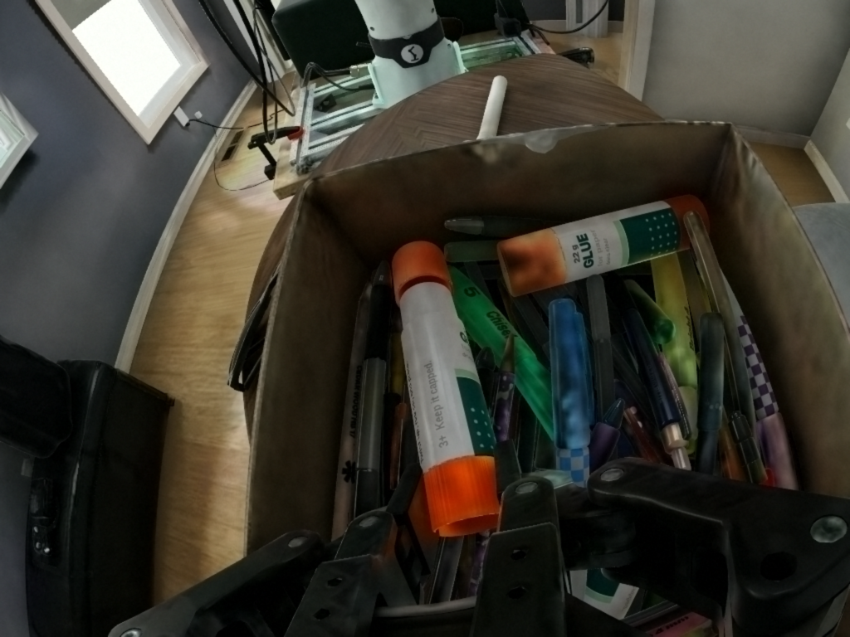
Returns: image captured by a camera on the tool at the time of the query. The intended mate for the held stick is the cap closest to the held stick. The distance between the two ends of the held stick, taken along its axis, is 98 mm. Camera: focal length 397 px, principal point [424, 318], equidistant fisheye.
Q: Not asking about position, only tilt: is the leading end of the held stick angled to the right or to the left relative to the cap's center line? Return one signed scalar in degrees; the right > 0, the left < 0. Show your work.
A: Leading end at [425, 301]
50 mm back along its center line: [446, 397]
If it were straight, that would be at [444, 397]
The difference has a component of 2.1 px to the right
At about 2.75 px/mm, that's 2.1 / 2.75 = 0.8 mm
Its back end leans asin(0.8 / 50) = 1° that way, so its leading end points to the left
Final answer: -1
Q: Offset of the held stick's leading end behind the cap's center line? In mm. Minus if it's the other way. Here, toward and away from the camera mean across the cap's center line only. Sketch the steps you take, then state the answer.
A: Leading end at [425, 301], cap at [424, 296]
Gap along the axis ≈ 2.2 mm
Pushed straight in, it lands at [425, 298]
Its miss has a component of 2.5 px away from the viewer
Scale that way ≈ 1.6 px/mm
Offset = 2.5 / 1.6 = 1.6 mm
Final answer: 1.6
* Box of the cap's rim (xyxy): [397, 275, 451, 314]
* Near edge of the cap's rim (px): [420, 276]
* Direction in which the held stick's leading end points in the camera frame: [-0.15, -0.72, 0.68]
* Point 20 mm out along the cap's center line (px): [431, 329]
